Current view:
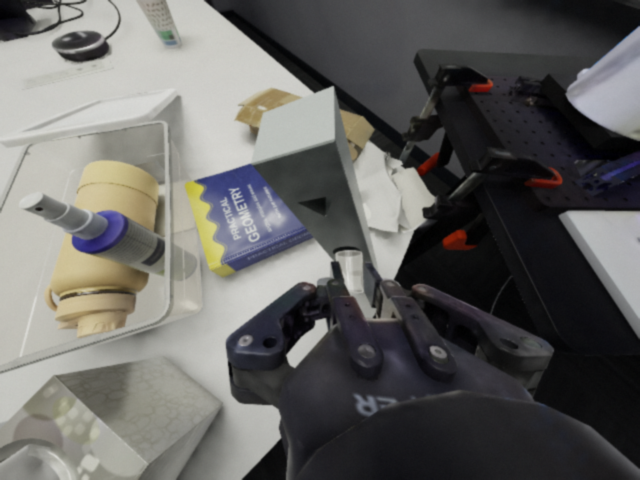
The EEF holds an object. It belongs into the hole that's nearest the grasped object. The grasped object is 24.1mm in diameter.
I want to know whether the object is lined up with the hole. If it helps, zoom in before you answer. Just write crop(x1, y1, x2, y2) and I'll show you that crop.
crop(310, 210, 410, 310)
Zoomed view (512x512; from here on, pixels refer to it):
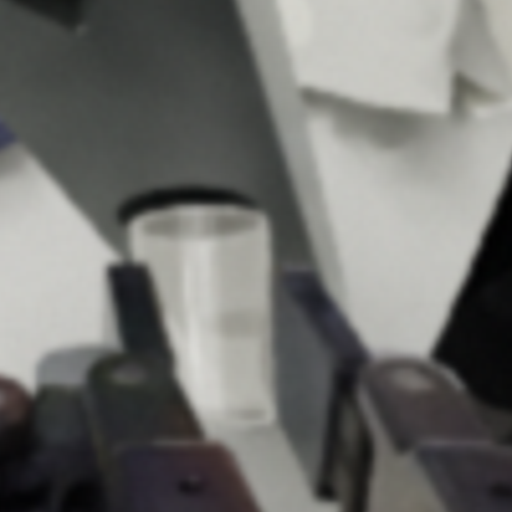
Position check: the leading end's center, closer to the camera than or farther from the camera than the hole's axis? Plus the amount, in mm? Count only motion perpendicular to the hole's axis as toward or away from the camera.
Can't tell exactly from this view: somewhere between 5.0 mm closer and 6.0 mm farther. A closer look or another angle would help.
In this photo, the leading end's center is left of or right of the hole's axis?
Right
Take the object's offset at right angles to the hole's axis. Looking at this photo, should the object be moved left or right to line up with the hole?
It should be moved left.
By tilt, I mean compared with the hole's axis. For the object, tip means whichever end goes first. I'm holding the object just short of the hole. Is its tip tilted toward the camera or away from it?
Toward the camera.
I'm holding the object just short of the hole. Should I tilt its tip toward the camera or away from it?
Away from the camera.
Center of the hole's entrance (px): (186, 214)
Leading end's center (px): (198, 223)
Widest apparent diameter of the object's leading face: 136 px
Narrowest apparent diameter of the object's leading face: 35 px
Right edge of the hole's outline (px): (258, 211)
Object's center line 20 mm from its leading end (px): (203, 336)
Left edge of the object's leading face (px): (131, 225)
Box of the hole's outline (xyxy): [116, 186, 258, 238]
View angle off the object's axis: 75°
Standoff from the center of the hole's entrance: 2.0 mm
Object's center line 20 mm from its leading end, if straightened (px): (203, 333)
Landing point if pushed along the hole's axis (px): (198, 213)
